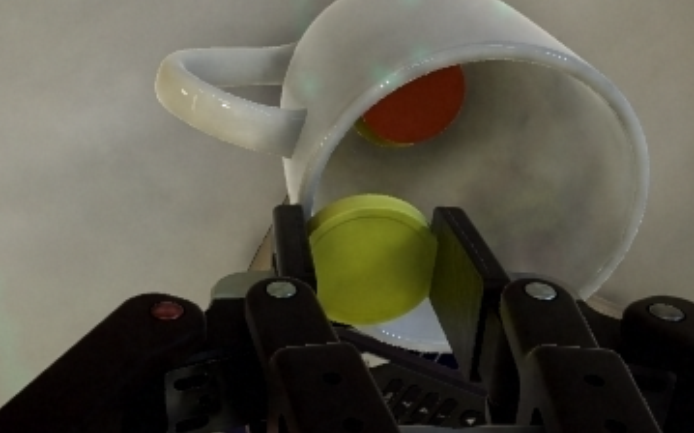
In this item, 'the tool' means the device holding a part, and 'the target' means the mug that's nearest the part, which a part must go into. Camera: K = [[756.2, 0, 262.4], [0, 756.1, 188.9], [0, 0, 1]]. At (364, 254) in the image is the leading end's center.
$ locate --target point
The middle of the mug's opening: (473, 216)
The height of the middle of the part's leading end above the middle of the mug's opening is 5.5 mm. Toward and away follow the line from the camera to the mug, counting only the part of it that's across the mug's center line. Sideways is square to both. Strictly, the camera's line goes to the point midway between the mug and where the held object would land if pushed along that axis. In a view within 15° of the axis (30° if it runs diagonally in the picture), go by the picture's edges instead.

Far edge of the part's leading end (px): (389, 304)
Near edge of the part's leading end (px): (335, 200)
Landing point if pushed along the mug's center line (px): (359, 242)
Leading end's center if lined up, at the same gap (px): (480, 228)

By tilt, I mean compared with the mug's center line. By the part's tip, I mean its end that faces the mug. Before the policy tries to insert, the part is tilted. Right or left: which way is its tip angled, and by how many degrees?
Right, 3 degrees

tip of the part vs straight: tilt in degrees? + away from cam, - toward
-2°

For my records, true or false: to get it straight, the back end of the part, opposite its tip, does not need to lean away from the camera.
True

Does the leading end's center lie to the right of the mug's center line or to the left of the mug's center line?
Left

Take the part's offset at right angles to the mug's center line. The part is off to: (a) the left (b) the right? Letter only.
a
